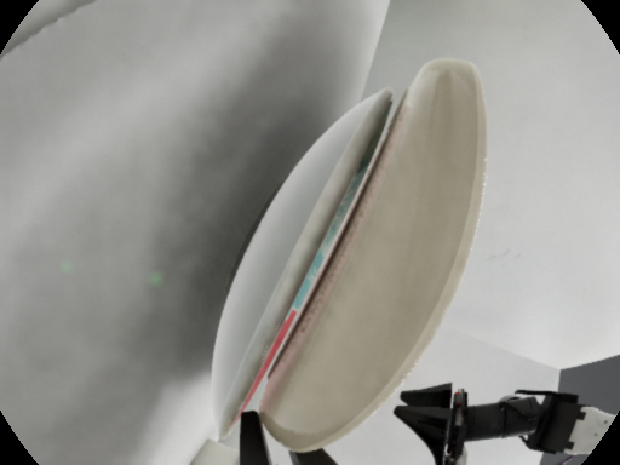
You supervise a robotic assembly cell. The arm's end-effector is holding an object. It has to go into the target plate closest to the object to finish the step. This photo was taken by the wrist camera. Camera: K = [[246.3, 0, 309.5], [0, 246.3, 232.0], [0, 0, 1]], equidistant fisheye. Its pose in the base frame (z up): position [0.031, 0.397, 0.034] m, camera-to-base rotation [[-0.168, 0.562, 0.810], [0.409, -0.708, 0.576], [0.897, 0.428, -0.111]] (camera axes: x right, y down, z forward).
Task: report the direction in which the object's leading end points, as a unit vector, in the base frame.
[-0.01, 0.00, -1.00]
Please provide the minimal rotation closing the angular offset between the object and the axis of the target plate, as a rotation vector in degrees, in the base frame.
[0, 0, 0]
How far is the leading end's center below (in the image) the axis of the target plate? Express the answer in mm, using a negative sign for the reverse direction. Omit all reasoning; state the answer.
-24
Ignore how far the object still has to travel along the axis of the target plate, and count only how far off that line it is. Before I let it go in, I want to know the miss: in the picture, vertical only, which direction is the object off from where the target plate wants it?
Up
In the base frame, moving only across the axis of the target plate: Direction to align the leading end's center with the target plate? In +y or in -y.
-y
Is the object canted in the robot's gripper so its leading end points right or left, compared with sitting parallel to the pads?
left
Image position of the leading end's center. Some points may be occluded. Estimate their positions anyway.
(339, 234)
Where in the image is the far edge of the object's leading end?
(335, 241)
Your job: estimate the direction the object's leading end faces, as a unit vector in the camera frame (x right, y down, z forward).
[-0.89, -0.43, 0.11]
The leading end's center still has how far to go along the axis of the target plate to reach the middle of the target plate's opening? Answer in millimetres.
3 mm
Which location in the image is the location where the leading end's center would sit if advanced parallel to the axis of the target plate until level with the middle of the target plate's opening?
(334, 232)
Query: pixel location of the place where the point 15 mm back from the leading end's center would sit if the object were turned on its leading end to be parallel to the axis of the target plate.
(362, 246)
